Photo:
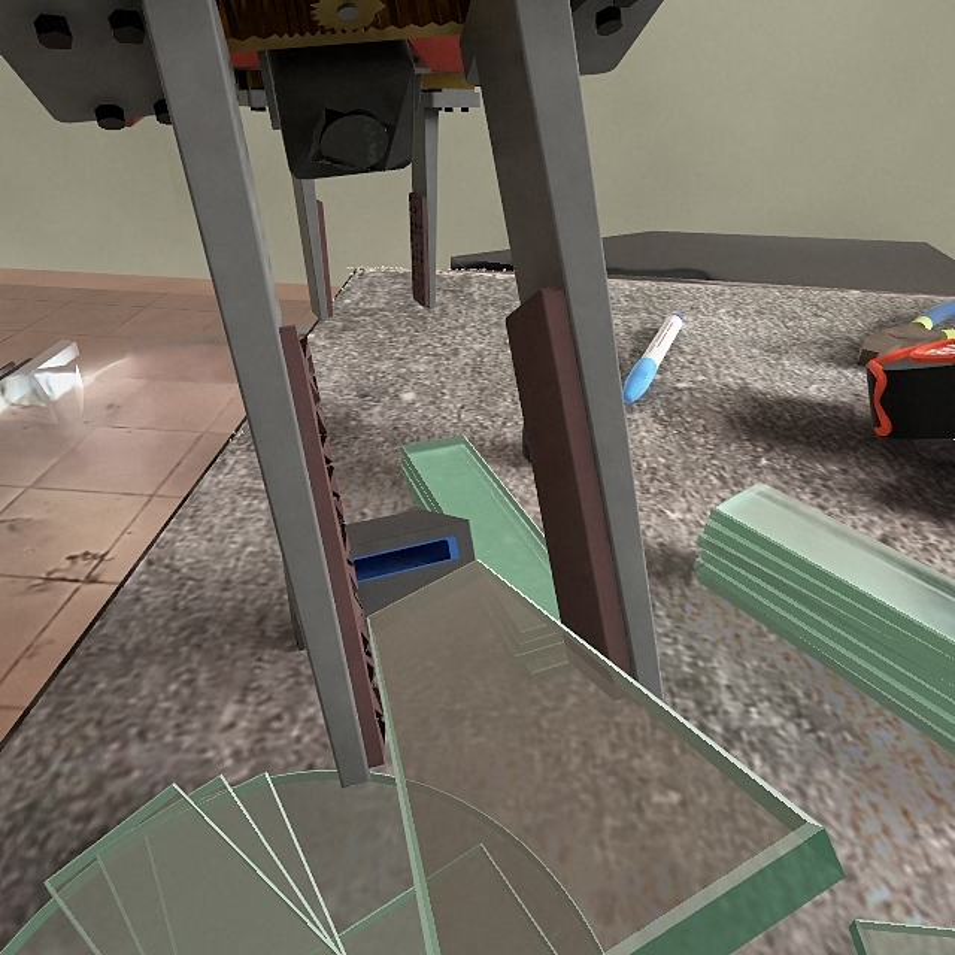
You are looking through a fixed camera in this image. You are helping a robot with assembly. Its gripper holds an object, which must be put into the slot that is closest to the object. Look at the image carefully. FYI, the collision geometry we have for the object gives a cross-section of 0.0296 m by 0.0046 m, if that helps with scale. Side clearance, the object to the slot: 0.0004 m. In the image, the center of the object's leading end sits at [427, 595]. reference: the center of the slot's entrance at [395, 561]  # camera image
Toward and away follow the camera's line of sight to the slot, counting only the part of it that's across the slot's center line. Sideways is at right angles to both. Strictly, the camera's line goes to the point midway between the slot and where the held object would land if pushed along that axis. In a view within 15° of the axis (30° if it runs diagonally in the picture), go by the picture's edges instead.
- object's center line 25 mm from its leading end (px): [443, 621]
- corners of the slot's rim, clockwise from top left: [335, 564], [447, 538], [451, 558], [339, 585]
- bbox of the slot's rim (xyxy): [335, 538, 451, 585]
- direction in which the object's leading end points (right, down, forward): [-0.20, -0.04, 0.98]
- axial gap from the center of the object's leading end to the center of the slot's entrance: 21.1 mm
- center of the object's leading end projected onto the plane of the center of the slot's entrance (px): [404, 581]
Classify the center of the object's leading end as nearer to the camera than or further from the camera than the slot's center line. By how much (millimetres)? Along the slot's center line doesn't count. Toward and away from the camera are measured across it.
further, 5.0 mm
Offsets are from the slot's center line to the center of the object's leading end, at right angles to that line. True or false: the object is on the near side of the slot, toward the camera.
False
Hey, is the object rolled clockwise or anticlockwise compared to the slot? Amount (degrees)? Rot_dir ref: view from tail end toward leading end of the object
anticlockwise, 16 deg
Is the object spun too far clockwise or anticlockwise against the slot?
anticlockwise
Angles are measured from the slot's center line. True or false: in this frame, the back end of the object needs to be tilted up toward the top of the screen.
True
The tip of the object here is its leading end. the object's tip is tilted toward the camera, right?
no
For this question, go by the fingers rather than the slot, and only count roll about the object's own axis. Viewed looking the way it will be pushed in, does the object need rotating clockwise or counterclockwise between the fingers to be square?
clockwise
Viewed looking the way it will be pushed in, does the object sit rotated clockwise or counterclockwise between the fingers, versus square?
counterclockwise
